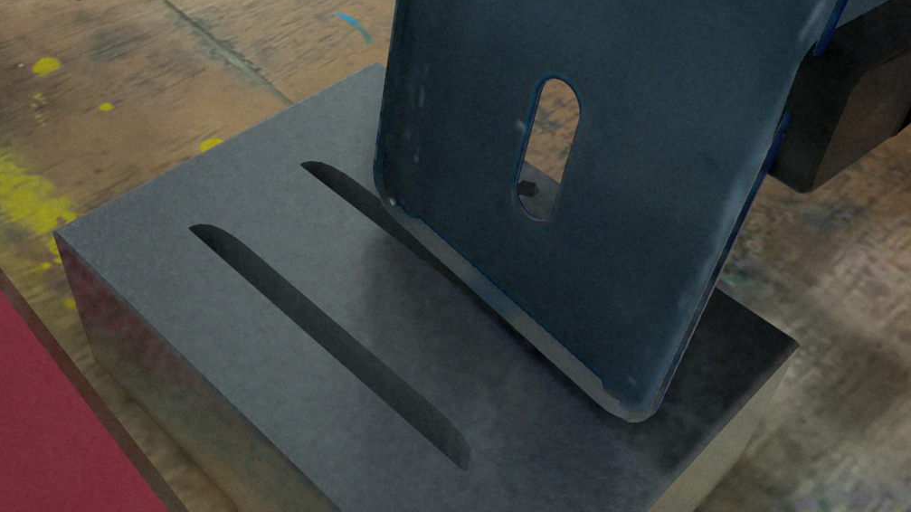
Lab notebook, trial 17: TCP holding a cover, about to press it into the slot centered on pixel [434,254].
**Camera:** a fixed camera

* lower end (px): (497, 302)
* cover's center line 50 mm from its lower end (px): (557, 83)
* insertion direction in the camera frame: [-0.08, 0.68, 0.73]
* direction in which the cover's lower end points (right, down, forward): [-0.17, 0.75, 0.64]
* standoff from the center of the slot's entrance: 3.7 mm
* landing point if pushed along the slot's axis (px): (495, 314)

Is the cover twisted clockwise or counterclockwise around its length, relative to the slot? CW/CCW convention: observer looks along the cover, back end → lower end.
clockwise

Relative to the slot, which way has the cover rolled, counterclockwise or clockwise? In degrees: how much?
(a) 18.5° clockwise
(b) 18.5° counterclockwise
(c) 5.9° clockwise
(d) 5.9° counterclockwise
c

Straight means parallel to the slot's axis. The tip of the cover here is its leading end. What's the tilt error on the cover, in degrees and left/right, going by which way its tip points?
4.9° left

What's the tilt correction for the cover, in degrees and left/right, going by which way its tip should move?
4.9° right

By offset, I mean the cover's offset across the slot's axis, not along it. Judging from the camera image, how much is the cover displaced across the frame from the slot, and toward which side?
14.0 mm toward the right

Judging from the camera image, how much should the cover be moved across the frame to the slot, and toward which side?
14.0 mm toward the left

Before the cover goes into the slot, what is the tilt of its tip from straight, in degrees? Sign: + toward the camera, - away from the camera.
+6.5°

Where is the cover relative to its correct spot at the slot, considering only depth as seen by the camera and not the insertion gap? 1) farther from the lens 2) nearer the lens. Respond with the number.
2

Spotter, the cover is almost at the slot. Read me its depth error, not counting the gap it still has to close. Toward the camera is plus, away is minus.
+14.4 mm
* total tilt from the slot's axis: 8.1°
